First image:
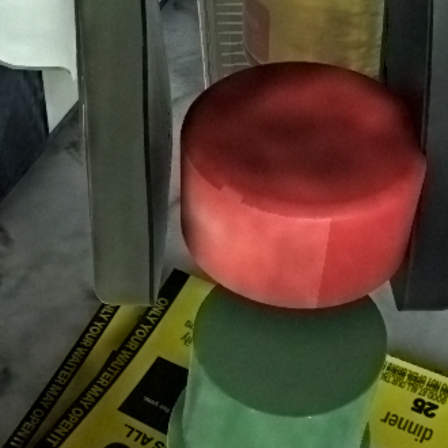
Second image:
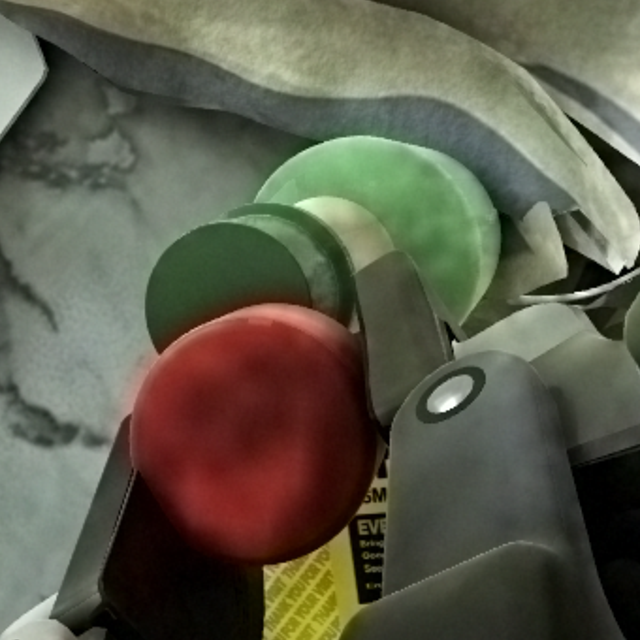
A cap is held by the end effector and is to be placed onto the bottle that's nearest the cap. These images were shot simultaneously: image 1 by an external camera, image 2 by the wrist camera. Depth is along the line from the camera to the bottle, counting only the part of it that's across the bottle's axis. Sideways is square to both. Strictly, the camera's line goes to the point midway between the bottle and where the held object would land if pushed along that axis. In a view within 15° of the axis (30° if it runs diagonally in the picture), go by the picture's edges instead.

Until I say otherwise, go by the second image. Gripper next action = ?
Shift the cap 7 mm left and 12 mm toward the top of the picture. Then guide it straight on.
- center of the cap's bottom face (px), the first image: (296, 221)
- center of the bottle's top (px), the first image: (291, 332)
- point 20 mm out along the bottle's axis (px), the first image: (313, 184)
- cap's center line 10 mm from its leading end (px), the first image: (303, 150)
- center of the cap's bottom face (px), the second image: (276, 414)
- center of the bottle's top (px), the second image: (226, 309)
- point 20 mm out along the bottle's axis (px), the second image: (170, 335)
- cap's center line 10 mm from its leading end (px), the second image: (255, 437)
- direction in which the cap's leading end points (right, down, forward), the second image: [0.19, 0.00, 0.98]
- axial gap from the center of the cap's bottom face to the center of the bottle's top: 3 mm
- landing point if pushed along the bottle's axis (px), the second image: (282, 409)
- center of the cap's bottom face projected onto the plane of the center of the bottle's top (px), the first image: (293, 240)
